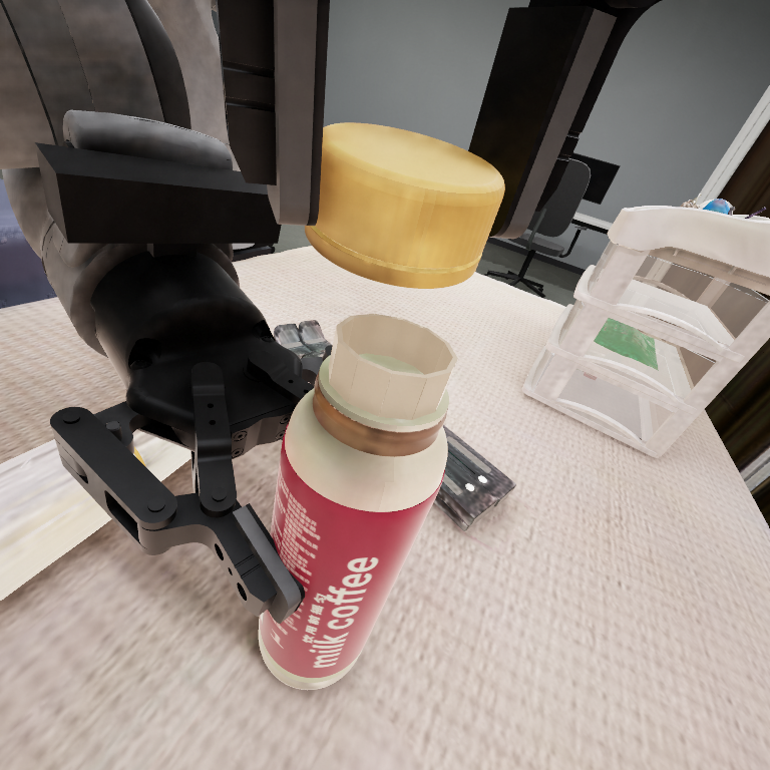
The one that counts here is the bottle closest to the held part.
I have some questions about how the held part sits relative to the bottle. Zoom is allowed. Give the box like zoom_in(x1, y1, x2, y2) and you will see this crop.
zoom_in(150, 30, 540, 420)
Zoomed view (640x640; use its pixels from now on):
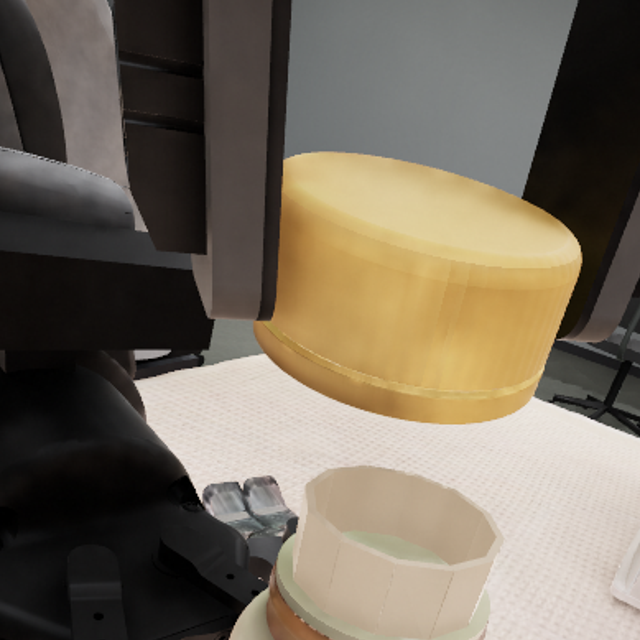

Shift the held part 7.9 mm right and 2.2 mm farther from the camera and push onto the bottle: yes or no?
No. Swing the held part's back end 11 degrees farther from the camera, pivoting on its leading end. Then make that move, and push it straight on.

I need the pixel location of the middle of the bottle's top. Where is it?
[406, 511]

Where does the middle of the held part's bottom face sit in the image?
[398, 346]

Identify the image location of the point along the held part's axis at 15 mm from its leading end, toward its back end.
[424, 229]

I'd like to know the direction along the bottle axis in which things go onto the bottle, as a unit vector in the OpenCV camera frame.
[-0.24, 0.80, 0.54]

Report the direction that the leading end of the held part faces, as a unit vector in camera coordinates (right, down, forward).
[-0.20, 0.69, 0.69]

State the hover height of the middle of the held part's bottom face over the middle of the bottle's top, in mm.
25.3 mm

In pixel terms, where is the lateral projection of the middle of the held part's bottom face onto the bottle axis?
[452, 358]

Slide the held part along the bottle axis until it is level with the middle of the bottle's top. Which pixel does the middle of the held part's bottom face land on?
[358, 504]

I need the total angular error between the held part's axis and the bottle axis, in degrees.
11 degrees
